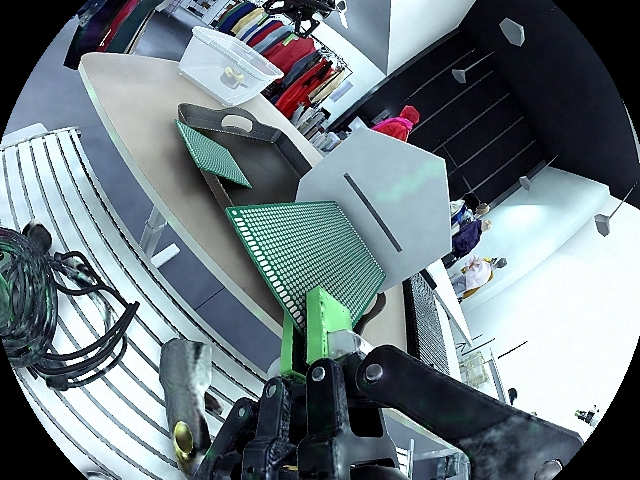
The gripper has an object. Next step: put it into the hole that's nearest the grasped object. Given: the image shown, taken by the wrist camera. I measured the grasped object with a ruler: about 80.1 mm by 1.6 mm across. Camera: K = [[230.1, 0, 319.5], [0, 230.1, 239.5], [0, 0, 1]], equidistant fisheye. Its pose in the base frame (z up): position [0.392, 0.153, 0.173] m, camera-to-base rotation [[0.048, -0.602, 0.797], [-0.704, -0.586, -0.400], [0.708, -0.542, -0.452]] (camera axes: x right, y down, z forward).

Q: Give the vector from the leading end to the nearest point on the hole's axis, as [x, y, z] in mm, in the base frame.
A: [6.0, 10.1, 21.3]
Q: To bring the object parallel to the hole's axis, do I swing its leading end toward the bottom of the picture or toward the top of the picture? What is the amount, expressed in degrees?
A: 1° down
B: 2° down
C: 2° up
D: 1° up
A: C
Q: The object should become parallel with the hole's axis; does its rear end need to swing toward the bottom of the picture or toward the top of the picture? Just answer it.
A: down
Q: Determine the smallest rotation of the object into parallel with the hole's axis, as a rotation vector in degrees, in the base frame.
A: [1, 1, 4]
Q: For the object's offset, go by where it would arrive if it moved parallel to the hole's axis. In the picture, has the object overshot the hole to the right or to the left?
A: It has overshot to the left.
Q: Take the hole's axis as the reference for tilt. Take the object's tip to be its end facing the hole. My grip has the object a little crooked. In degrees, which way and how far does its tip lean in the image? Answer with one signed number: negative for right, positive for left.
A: -4°
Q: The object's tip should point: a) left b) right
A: a
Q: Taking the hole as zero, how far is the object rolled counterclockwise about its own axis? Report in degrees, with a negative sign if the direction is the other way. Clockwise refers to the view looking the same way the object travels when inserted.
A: 1
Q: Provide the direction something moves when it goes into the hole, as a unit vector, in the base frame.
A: [0.86, -0.51, 0.00]
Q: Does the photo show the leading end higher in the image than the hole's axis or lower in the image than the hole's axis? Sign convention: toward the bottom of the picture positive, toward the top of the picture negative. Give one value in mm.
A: 22.7
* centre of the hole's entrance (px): (373, 212)
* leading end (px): (360, 238)
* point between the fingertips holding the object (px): (316, 308)
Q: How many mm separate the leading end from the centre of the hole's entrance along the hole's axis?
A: Can't tell exactly when looking along the axis: about 0 to 20 mm. A side view would help.
